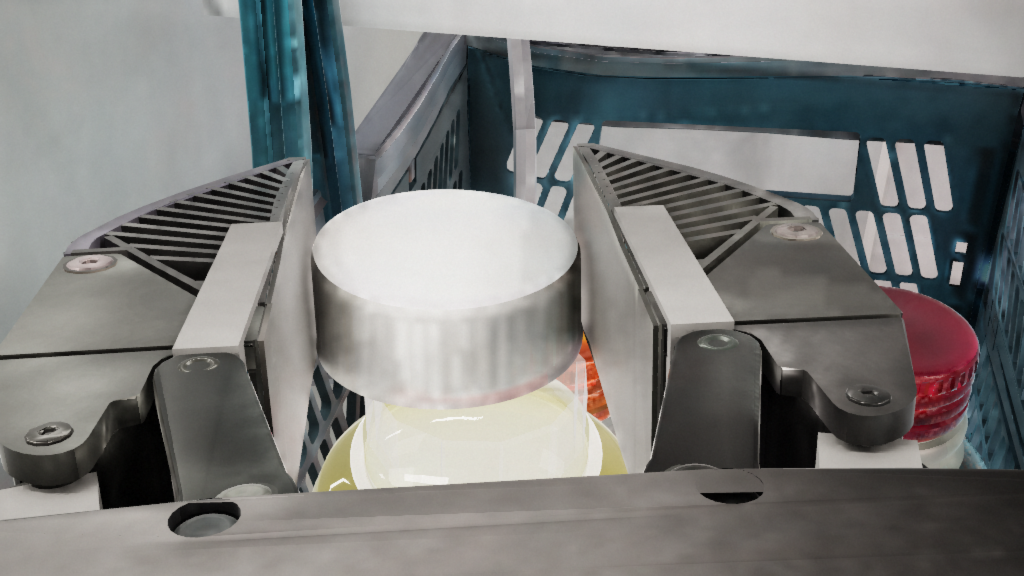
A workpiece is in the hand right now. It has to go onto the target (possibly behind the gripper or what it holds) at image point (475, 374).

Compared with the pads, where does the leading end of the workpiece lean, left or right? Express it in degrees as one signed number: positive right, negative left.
-1
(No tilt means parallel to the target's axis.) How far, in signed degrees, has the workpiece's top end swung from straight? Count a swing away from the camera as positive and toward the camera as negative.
+6°
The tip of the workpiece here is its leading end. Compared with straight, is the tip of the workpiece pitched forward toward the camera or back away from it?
The tip is pitched forward toward the camera.
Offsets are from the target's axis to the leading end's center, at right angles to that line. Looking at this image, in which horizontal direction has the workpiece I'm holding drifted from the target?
To the left.
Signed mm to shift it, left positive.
-3.8 mm
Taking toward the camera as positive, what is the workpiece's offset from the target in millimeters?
-1.7 mm
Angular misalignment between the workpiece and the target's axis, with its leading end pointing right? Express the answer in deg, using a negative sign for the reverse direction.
0
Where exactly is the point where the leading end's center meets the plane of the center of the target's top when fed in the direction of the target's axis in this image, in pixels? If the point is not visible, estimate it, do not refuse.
(450, 368)
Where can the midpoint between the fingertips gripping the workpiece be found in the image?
(446, 229)
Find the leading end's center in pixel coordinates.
(449, 336)
